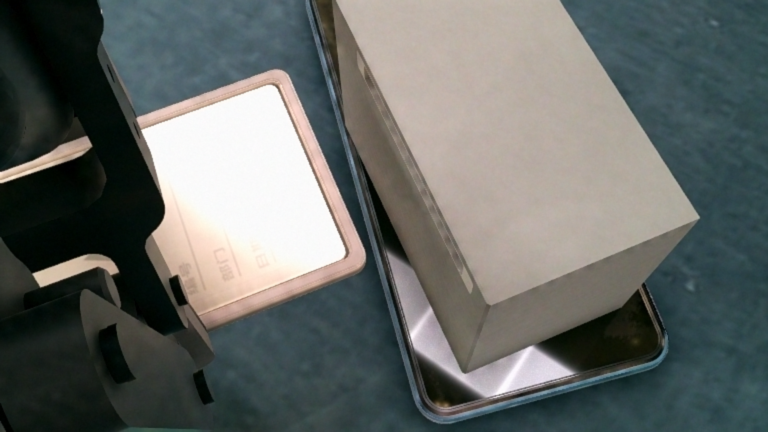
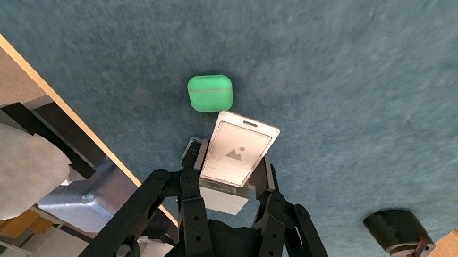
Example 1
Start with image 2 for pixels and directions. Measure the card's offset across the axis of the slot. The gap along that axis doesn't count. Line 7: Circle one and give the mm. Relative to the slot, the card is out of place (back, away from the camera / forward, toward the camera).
Forward, toward the camera, 2 mm
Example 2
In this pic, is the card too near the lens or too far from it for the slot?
Too near
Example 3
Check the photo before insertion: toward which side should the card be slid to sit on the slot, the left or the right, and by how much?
The left, 8 mm
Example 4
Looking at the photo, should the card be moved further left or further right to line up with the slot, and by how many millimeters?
Further left, 8 mm
